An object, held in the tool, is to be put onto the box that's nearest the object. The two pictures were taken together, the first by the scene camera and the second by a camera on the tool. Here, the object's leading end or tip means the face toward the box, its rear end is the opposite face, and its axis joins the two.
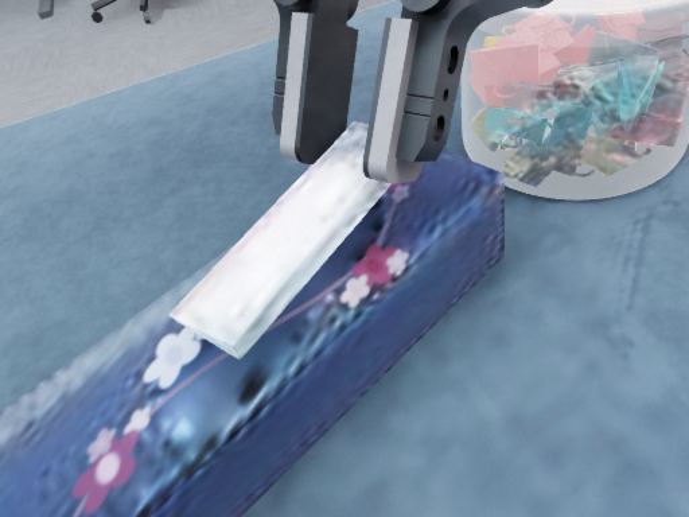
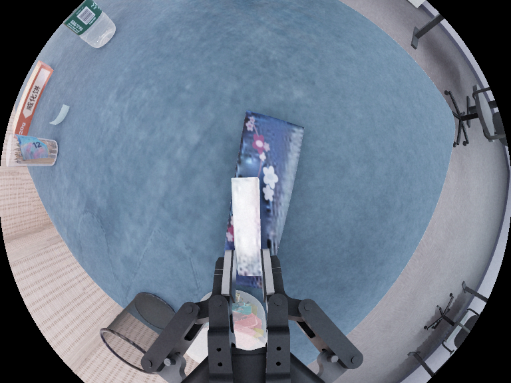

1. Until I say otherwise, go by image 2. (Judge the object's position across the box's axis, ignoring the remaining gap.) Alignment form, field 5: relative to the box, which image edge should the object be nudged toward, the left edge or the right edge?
Right edge

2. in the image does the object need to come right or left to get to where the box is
right

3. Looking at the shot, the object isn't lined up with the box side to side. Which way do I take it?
Right

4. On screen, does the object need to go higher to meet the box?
Yes

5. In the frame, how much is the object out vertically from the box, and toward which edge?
14.6 mm, toward the bottom edge

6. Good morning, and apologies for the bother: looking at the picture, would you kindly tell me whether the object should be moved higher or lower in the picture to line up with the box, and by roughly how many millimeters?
Higher, by 14.6 mm
